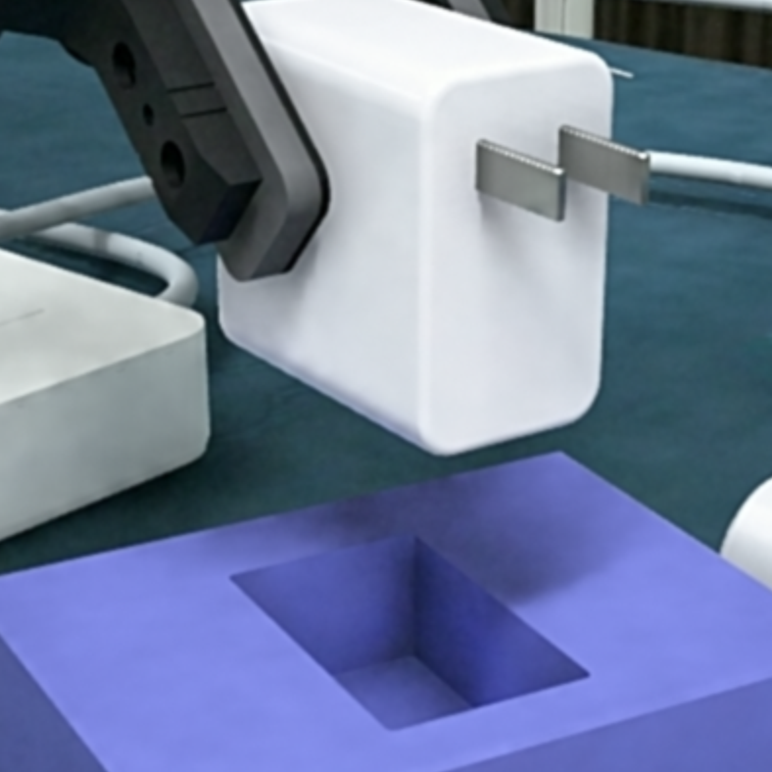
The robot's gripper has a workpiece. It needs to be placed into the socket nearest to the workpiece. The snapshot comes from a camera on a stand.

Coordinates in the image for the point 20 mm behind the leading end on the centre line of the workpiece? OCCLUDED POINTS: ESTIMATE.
[403, 244]
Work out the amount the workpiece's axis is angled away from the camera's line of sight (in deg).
69
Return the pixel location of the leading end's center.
[402, 383]
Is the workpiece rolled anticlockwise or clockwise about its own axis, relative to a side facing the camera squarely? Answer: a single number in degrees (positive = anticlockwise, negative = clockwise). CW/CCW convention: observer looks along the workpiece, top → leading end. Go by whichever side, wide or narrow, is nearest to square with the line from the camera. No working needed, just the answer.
35
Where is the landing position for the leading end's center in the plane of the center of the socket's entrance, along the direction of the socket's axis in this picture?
[404, 606]
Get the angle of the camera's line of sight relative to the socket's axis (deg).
63
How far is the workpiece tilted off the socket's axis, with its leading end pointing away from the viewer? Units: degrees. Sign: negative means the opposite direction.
0
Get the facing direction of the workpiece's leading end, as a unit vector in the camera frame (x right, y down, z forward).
[-0.01, 0.92, 0.40]
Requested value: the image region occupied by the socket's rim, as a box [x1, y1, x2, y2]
[226, 532, 593, 732]
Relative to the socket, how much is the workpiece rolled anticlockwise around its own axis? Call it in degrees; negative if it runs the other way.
7
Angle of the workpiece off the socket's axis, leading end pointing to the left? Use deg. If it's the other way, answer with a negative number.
1
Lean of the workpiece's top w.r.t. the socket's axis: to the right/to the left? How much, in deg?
1° right
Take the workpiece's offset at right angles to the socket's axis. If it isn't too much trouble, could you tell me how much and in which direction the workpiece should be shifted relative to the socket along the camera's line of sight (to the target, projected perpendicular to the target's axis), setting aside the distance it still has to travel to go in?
5.2 mm toward the camera
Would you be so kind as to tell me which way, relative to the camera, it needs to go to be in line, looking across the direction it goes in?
Toward the camera
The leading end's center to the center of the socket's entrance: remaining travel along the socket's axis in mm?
34.6 mm
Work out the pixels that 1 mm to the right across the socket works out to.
7.0
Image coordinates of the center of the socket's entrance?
[401, 623]
